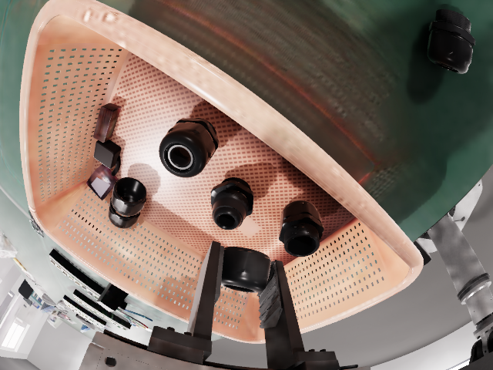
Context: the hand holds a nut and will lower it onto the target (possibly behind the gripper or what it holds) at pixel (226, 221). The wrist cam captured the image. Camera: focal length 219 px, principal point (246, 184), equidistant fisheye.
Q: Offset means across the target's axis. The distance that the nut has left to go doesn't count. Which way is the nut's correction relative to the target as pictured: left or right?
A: Left
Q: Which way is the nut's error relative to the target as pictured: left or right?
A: Right
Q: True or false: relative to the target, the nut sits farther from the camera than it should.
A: True
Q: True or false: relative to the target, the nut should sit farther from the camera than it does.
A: False
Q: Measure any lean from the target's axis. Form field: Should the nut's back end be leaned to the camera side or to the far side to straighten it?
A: The back end should be leaned 21.6° to the camera side.
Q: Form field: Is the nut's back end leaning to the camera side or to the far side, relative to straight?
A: The back end leans 21.6° to the far side.
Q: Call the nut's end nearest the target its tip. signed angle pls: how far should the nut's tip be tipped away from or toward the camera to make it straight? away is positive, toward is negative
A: +21.6°
